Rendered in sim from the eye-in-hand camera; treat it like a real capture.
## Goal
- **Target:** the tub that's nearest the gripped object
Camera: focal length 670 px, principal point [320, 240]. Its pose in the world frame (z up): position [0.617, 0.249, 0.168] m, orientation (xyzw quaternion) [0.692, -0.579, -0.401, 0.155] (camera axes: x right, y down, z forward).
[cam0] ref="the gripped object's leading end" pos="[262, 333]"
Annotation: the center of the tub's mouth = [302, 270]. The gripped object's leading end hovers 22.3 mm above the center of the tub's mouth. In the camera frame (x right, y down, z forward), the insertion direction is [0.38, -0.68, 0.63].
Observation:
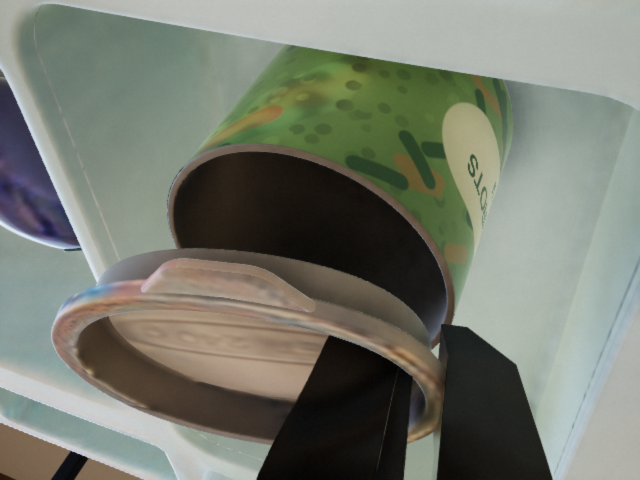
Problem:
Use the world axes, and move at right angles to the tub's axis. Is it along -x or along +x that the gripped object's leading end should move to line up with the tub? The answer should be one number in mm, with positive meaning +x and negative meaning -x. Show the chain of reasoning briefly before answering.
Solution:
Move right ≈ 0.9 mm, along [-0.33, -0.95, 0.00]
Move to the far side ≈ 9.1 mm, along [-0.95, 0.33, 0.00]
x: 0.9 × -0.33 + 9.1 × -0.95 = -8.9 mm
So: -8.9

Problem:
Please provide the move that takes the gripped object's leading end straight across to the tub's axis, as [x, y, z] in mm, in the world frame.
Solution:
[-8.9, 2.2, 0.0]

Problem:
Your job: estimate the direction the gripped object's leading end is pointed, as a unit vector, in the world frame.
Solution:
[0.17, 0.23, -0.96]

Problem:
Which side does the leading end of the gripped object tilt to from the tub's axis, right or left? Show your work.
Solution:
Leading end at [262, 333]
10 mm back along its center line: [250, 389]
If it were straight, that would be at [235, 381]
The difference has a component of 16.7 px right
At about 6.19 px/mm, that's 16.7 / 6.19 = 2.7 mm
Its back end leans asin(2.7 / 10) = 16° that way, so its leading end points left
So: left

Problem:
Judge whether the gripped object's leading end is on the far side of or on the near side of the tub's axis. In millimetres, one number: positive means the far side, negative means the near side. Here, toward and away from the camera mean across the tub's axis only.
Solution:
-9.1

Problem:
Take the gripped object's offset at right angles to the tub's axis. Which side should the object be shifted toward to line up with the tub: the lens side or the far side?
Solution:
the far side

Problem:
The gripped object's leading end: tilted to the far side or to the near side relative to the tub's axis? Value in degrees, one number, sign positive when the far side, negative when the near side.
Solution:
-5

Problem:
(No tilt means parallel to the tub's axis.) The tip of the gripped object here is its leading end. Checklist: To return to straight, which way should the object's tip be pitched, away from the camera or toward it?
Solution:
The tip should be pitched 5° away from the camera.

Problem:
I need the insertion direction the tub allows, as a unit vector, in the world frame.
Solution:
[0.00, 0.00, -1.00]

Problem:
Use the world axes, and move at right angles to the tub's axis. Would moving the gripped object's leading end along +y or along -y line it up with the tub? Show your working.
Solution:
Move right ≈ 0.9 mm, along [-0.33, -0.95, 0.00]
Move to the far side ≈ 9.1 mm, along [-0.95, 0.33, 0.00]
y: 0.9 × -0.95 + 9.1 × 0.33 = 2.1 mm
So: +y
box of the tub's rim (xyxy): [173, 151, 446, 362]
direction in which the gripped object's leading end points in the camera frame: [0.15, -0.83, 0.54]
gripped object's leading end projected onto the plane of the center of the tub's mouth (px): [312, 243]
